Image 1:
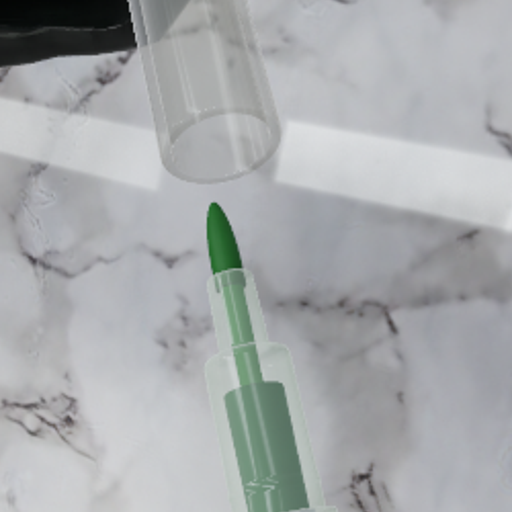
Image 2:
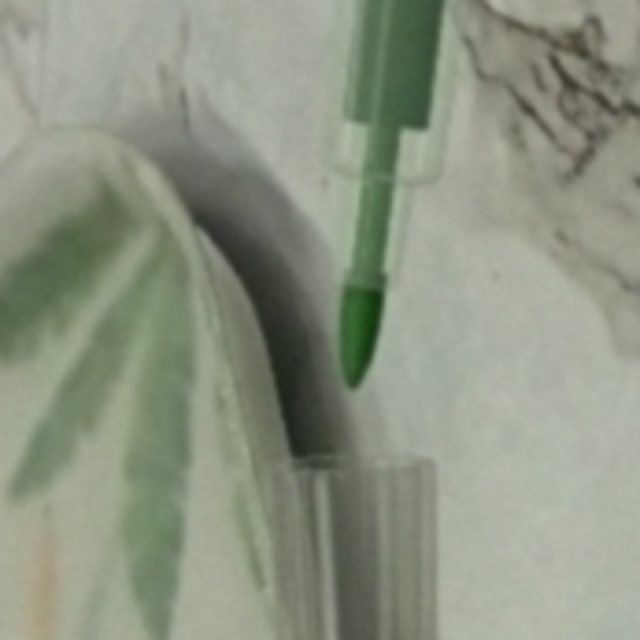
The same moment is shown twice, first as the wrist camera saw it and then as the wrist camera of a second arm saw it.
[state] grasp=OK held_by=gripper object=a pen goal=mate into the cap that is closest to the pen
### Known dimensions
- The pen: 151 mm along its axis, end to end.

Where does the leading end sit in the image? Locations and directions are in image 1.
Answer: (213, 202)
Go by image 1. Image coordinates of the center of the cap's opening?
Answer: (221, 147)
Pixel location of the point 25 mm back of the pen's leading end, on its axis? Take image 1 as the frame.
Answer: (275, 495)
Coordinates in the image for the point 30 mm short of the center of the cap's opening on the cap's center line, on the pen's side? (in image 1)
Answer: (303, 486)
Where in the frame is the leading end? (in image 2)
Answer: (351, 390)
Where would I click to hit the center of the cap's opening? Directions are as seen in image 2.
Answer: (351, 463)
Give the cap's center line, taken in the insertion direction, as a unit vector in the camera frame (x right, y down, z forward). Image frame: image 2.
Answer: [0.02, 0.99, 0.14]
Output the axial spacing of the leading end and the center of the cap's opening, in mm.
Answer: 4.6 mm
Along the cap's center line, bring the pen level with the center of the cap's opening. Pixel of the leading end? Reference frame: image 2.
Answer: (353, 465)
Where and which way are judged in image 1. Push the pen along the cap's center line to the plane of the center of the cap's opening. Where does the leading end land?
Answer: (201, 152)
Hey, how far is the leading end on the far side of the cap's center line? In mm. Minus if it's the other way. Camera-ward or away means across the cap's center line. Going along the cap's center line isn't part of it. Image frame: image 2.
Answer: -1.8
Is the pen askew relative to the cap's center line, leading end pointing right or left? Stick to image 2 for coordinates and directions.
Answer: left
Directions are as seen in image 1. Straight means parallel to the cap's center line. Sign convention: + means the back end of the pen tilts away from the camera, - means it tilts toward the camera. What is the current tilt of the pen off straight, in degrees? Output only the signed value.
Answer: +9
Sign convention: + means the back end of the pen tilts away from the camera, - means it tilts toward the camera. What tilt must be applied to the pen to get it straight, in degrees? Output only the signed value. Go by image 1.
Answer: -9
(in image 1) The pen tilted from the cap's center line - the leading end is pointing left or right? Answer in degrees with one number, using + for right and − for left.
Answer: +1
